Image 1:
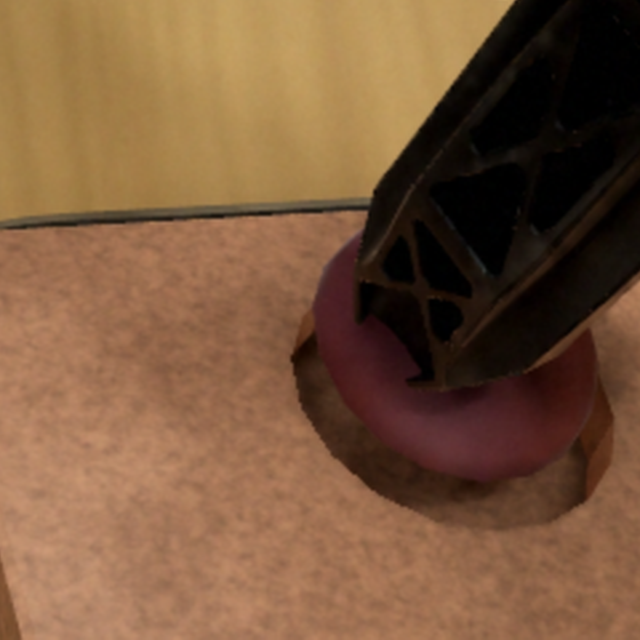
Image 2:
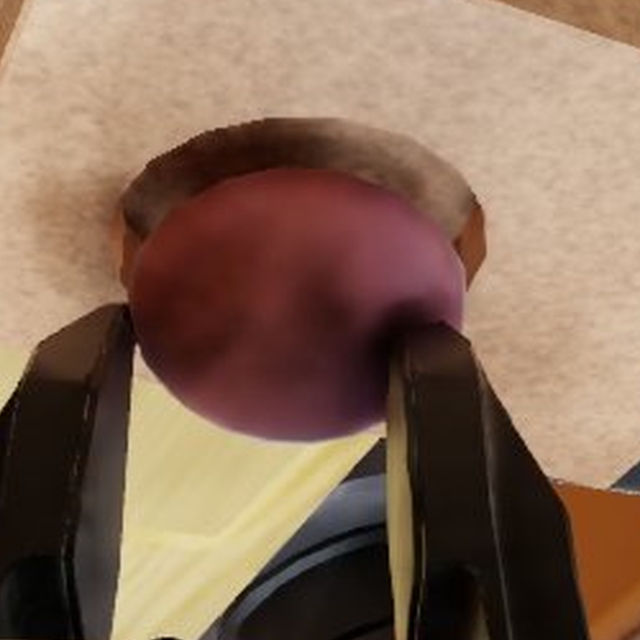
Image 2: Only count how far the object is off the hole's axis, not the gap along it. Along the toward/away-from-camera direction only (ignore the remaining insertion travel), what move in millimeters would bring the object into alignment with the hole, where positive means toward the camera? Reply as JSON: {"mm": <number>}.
{"mm": 3}

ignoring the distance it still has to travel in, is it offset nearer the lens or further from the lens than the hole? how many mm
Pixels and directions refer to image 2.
further from the lens, 3 mm

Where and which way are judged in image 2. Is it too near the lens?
No

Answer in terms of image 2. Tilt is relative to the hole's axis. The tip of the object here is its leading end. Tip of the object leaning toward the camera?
No

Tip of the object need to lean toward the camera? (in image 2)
Yes
